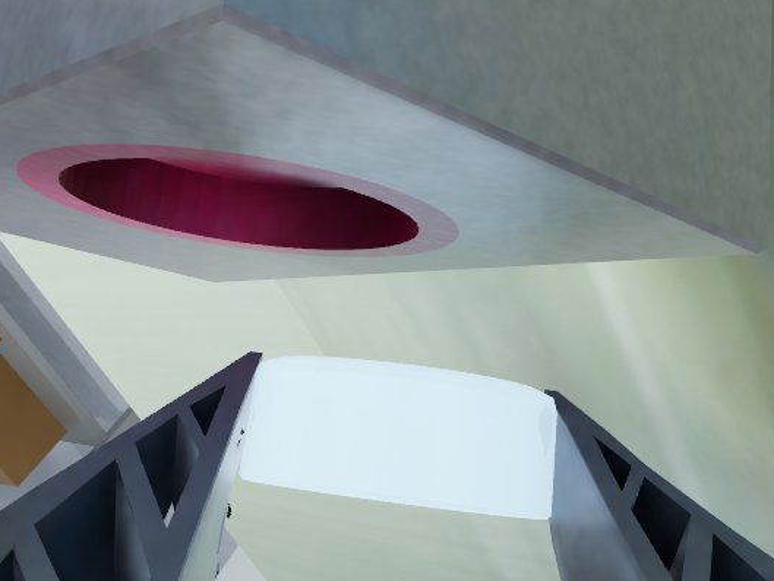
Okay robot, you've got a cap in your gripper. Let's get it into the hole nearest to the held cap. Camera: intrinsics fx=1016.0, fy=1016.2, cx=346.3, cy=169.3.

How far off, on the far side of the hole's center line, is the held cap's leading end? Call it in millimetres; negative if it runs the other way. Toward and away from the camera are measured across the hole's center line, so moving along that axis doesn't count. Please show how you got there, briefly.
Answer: Leading end at (405, 377), hole at (240, 210)
Gap along the axis ≈ 13.6 mm
Pushed straight in, it lands at (418, 254)
Its miss has a component of 20.1 px further from the camera
Scale that way ≈ 1.84 px/mm
Offset = 20.1 / 1.84 = 10.9 mm
Answer: 10.9

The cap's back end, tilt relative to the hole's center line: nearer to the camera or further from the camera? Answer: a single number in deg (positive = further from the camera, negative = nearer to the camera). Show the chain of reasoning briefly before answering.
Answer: Leading end at (405, 377)
10 mm back along its center line: (395, 473)
If it were straight, that would be at (395, 473)
The difference has a component of 0.2 px nearer to the camera
At about 0.85 px/mm, that's 0.2 / 0.85 = 0.2 mm
Its back end leans asin(0.2 / 10) = 1° that way, so its leading end points further from the camera
Answer: -1

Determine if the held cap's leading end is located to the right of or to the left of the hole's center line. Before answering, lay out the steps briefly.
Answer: Leading end at (405, 377), hole at (240, 210)
Gap along the axis ≈ 13.6 mm
Pushed straight in, it lands at (418, 254)
Its miss has a component of 181.6 px to the right
Scale that way ≈ 9.4 px/mm
Offset = 181.6 / 9.4 = 19.3 mm
Answer: Right

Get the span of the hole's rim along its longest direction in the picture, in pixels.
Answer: 365 px

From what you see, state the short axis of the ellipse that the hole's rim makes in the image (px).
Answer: 75 px

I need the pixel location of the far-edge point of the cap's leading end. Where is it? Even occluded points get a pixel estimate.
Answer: (393, 387)

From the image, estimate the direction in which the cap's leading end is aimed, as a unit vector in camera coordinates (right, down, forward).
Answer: [0.12, -0.95, 0.28]

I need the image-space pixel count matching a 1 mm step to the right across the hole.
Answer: 9.9

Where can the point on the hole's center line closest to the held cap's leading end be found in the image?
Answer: (219, 346)
